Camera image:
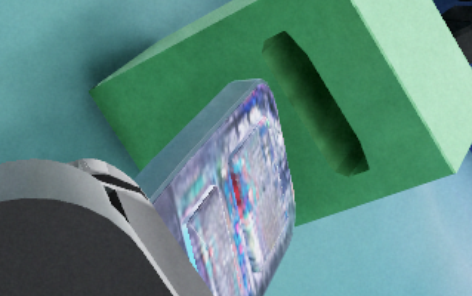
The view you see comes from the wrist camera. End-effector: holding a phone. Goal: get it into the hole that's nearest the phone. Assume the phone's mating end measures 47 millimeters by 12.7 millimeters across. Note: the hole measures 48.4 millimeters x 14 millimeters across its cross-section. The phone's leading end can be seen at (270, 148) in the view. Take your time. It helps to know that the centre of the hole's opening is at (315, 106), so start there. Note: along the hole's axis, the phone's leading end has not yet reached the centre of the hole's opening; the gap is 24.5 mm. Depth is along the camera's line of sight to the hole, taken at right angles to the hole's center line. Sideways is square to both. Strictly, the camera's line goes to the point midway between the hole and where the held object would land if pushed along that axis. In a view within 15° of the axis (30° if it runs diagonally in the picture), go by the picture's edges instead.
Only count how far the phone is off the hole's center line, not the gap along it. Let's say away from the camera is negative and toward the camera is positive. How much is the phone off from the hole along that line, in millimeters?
-2.2 mm

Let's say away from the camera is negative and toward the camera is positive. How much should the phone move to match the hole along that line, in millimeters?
+2.2 mm

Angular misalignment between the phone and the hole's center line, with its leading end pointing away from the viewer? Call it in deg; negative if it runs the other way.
+11

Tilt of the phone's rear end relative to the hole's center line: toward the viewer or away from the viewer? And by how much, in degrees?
toward, 11°

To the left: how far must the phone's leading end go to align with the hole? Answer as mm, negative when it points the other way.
-1.6

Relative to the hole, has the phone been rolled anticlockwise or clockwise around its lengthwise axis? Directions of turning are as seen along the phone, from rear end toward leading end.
clockwise

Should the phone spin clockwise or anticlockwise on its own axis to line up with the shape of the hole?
anticlockwise

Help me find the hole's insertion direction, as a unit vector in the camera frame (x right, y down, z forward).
[0.40, -0.38, 0.83]

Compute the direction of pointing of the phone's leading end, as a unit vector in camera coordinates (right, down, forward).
[0.24, -0.30, 0.92]

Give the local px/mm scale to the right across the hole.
3.4

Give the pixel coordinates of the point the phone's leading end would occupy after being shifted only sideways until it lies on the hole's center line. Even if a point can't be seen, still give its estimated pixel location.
(279, 147)

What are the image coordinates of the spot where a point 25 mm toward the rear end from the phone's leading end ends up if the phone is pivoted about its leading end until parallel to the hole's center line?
(225, 198)

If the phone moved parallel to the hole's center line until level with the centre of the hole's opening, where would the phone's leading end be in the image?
(307, 107)
